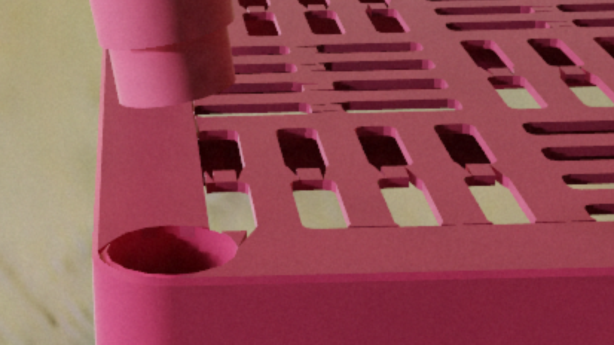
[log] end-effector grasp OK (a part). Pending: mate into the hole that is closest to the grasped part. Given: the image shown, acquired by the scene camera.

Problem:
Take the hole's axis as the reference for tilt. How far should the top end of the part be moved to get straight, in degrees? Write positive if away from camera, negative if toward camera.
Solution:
-2°

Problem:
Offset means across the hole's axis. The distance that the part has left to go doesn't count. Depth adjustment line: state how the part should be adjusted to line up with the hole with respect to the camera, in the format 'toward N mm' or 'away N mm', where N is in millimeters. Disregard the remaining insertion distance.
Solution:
away 6 mm

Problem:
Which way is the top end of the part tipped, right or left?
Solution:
It's tipped left.

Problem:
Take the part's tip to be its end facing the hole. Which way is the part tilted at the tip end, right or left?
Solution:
Right

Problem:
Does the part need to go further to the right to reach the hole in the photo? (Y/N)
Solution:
N

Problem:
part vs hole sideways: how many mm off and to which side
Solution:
1 mm, right

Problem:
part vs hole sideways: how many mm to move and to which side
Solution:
1 mm, left
